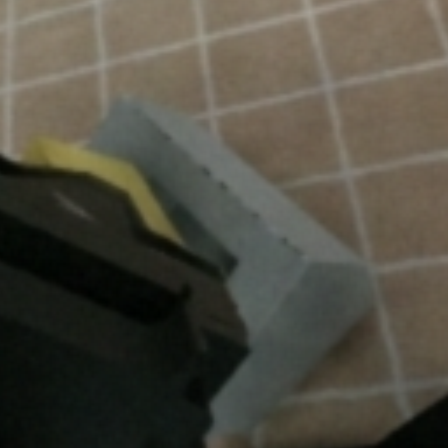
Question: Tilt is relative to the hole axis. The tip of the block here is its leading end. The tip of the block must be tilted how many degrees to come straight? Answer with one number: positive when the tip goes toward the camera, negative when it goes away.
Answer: -11°
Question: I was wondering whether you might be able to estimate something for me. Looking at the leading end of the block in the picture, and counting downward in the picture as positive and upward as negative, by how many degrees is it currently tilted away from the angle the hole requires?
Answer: +10°
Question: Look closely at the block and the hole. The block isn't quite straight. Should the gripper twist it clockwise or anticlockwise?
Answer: anticlockwise
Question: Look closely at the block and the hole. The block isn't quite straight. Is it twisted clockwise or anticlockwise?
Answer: clockwise
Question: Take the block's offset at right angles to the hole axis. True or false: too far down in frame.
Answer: False
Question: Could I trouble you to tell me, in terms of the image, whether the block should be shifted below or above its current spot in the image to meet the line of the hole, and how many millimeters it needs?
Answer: Below, 5.5 mm
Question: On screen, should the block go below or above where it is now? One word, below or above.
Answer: below
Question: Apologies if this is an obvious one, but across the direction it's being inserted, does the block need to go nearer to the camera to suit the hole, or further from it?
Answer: nearer
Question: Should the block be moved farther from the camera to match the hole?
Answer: No
